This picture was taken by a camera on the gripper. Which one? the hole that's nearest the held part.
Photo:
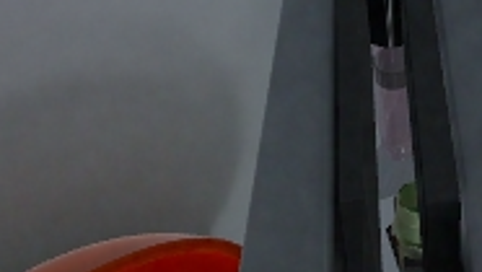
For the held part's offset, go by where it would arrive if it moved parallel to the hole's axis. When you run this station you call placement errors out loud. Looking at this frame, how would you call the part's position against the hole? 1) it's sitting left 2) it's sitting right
1
